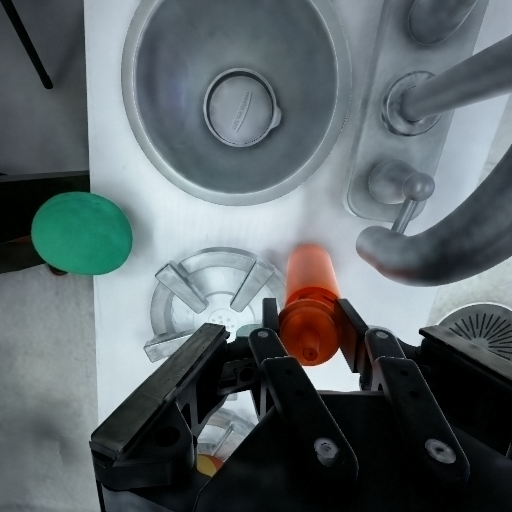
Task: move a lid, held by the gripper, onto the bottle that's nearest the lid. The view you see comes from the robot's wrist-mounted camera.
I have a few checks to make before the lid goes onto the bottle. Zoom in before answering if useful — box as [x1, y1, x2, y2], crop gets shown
[230, 270, 370, 410]
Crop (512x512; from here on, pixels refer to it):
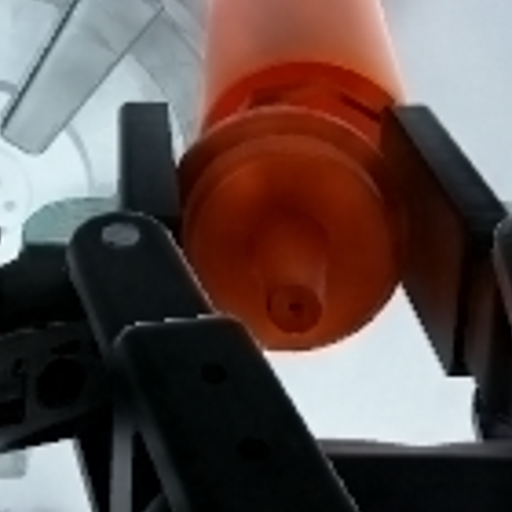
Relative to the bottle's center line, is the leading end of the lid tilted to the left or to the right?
left
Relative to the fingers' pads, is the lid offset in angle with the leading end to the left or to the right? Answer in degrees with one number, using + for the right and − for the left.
4
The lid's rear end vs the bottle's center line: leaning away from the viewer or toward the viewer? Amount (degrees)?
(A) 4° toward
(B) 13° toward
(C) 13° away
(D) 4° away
B
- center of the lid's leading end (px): [282, 223]
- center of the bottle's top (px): [307, 169]
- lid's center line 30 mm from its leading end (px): [309, 303]
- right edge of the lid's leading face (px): [402, 200]
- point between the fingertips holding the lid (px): [268, 158]
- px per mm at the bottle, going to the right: 6.4
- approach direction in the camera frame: [0.07, -0.30, 0.95]
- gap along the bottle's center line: 14.5 mm
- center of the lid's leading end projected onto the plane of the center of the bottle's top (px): [273, 173]
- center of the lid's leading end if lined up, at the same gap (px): [319, 219]
